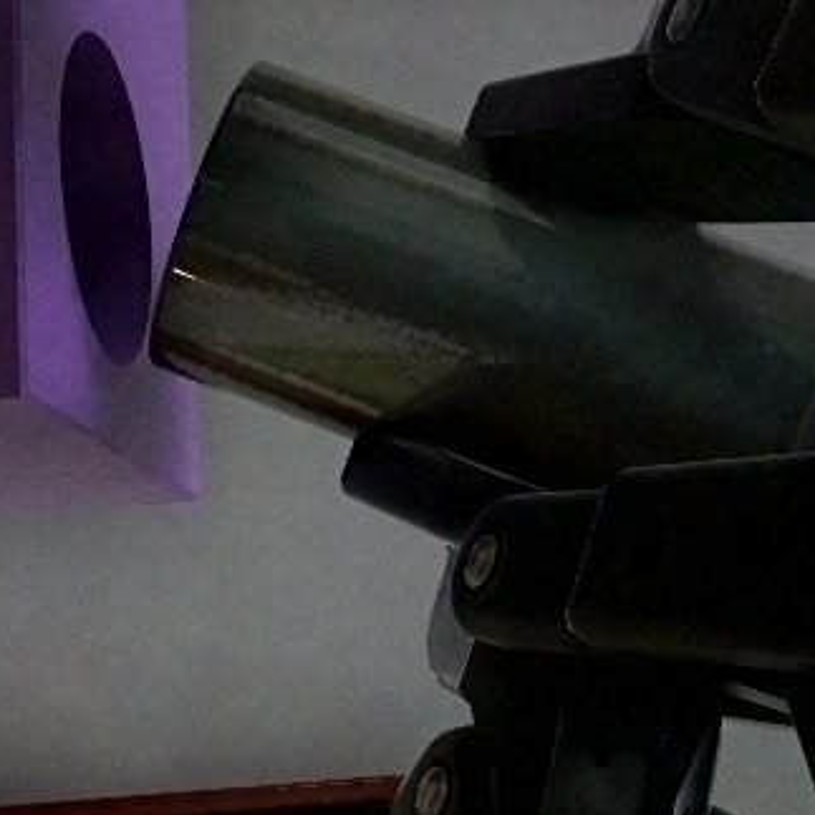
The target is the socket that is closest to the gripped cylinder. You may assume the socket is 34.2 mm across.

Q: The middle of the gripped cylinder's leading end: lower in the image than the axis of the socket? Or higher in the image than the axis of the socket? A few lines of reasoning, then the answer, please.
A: Leading end at (204, 213), socket at (109, 202)
Gap along the axis ≈ 10.6 mm
Pushed straight in, it lands at (104, 222)
Its miss has a component of 19.6 px down in the image
Scale that way ≈ 9.92 px/mm
Offset = 19.6 / 9.92 = 2.0 mm
Final answer: lower
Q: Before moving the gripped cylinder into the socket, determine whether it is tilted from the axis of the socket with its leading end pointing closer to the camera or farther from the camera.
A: closer
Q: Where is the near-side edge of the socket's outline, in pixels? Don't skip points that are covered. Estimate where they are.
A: (63, 205)
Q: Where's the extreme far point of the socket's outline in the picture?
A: (148, 199)
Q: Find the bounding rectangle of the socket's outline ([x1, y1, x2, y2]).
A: [59, 31, 151, 367]
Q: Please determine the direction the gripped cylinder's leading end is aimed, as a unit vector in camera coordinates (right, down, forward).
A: [-0.93, -0.36, 0.02]
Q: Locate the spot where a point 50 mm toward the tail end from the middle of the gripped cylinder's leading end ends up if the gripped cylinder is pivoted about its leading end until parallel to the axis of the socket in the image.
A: (710, 166)
